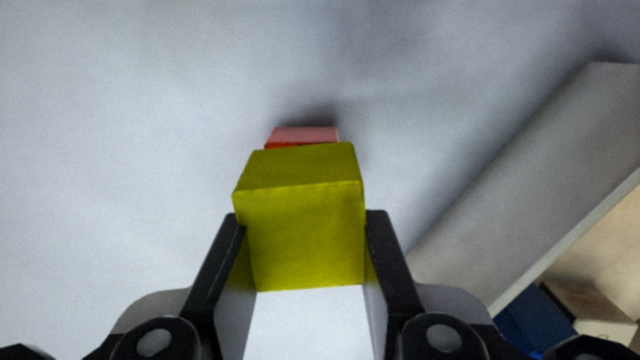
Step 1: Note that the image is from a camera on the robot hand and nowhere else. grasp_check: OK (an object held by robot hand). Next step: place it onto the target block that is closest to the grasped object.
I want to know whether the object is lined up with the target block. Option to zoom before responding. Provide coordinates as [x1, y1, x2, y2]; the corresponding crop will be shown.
[200, 80, 440, 320]
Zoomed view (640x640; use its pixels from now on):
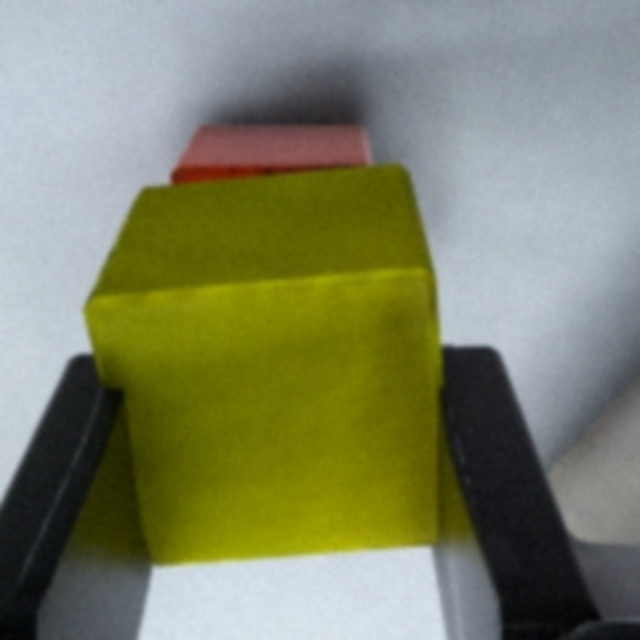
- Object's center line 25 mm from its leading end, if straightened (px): (277, 396)
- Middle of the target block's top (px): (273, 263)

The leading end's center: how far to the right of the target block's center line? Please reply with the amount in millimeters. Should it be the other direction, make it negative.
2

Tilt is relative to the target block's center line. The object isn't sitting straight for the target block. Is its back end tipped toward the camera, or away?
Away

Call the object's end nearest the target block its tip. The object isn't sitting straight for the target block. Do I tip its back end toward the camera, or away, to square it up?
Toward
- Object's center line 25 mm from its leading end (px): (279, 416)
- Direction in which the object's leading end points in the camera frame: [0.00, -0.43, 0.90]

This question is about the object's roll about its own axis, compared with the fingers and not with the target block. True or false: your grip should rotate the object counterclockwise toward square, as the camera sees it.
False

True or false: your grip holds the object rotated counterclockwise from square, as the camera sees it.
True

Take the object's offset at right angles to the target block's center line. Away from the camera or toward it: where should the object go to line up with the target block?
Away from it
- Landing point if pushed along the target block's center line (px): (294, 217)
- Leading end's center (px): (287, 293)
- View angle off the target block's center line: 21°

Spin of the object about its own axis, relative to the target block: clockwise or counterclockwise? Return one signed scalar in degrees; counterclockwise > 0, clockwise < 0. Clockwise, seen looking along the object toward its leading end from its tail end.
6

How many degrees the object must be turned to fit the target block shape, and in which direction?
6° clockwise
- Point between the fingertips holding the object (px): (289, 424)

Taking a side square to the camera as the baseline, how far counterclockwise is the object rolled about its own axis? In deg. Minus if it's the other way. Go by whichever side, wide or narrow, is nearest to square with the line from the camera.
10
